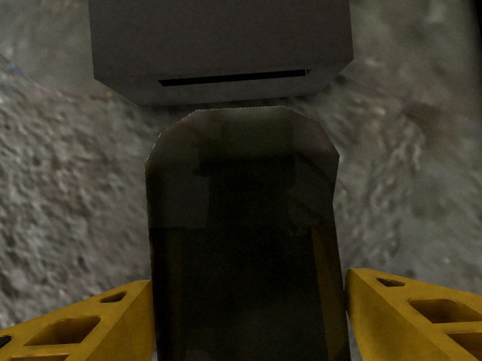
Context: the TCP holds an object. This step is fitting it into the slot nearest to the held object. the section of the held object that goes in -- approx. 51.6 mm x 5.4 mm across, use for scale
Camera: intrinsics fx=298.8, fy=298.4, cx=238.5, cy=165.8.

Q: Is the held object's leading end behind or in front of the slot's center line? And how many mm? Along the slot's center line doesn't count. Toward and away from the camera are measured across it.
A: In front, 19.4 mm

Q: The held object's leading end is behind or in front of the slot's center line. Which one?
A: In front

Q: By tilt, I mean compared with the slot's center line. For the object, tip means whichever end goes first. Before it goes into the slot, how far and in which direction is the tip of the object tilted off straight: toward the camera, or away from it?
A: 1.6° toward the camera

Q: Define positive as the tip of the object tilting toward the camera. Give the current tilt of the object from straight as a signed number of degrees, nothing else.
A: 1.6

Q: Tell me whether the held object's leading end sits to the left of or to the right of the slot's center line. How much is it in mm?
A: 0.0 mm
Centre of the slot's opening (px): [234, 77]
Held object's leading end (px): [237, 108]
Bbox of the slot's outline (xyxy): [157, 68, 311, 86]
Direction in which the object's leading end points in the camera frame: [-0.08, -1.00, -0.02]
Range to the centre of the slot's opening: 11.3 cm
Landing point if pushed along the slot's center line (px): [233, 58]
